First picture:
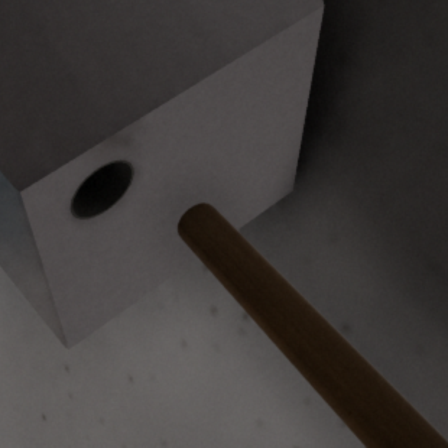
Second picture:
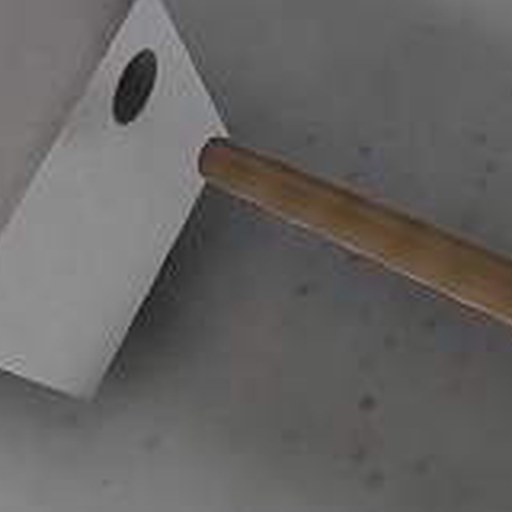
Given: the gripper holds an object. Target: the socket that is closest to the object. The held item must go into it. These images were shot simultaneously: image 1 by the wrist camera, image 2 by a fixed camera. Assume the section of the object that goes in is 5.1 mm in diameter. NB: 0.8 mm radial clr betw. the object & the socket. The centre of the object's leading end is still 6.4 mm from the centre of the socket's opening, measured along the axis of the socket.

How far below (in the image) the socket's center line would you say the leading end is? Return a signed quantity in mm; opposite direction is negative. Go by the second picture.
3.0
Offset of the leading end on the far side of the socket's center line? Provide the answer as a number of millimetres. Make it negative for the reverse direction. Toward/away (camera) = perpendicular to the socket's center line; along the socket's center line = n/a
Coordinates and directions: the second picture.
4.6
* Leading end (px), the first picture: (190, 215)
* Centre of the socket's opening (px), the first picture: (102, 190)
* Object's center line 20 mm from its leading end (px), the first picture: (338, 372)
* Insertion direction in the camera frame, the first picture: [-0.64, -0.66, 0.39]
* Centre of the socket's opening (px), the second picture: (135, 87)
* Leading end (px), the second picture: (204, 153)
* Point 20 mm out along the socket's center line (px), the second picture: (344, 175)
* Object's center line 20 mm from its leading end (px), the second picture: (405, 243)
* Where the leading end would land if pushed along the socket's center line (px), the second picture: (142, 127)
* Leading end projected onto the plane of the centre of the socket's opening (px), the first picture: (148, 171)
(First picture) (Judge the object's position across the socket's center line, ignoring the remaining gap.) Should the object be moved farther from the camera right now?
No
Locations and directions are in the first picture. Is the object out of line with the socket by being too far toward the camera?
No
